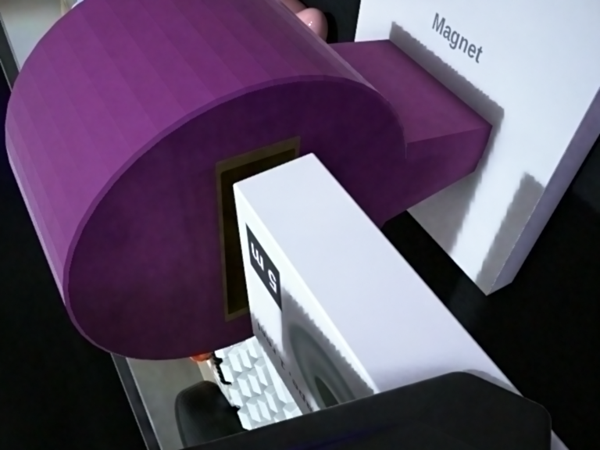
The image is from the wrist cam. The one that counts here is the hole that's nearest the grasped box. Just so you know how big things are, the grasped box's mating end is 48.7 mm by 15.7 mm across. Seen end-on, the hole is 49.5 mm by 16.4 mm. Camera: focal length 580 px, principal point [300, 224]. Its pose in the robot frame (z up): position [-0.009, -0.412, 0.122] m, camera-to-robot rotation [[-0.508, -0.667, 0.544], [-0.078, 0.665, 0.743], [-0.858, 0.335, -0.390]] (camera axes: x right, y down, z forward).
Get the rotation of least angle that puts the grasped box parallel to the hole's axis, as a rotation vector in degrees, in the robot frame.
[0, 0, -1]
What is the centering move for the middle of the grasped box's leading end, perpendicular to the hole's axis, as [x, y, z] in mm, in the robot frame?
[0.0, 9.4, -1.8]
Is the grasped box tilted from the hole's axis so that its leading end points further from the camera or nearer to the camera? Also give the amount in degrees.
further, 1°
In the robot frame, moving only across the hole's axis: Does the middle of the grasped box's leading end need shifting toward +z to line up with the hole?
no
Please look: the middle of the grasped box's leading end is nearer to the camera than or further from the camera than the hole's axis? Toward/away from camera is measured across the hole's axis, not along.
nearer
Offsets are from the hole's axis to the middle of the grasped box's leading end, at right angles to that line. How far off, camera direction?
9 mm too close to the camera.
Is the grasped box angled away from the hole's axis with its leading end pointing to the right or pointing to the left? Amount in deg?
0°
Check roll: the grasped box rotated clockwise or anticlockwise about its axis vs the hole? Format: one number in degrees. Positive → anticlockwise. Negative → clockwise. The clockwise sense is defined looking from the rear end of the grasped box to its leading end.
4
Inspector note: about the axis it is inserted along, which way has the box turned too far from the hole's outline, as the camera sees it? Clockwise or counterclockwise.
counterclockwise
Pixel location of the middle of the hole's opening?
[257, 241]
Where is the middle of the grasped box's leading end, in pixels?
[277, 253]
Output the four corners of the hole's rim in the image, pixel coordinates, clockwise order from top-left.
[220, 172], [295, 147], [283, 290], [227, 315]
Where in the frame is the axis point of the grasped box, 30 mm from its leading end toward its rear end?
[361, 373]
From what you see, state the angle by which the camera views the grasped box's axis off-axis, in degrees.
57°
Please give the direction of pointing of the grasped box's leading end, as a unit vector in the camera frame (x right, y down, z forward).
[-0.50, -0.66, 0.55]
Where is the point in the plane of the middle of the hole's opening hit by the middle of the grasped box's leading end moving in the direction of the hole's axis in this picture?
[250, 215]
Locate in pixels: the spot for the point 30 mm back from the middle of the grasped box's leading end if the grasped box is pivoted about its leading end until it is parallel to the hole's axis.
[362, 374]
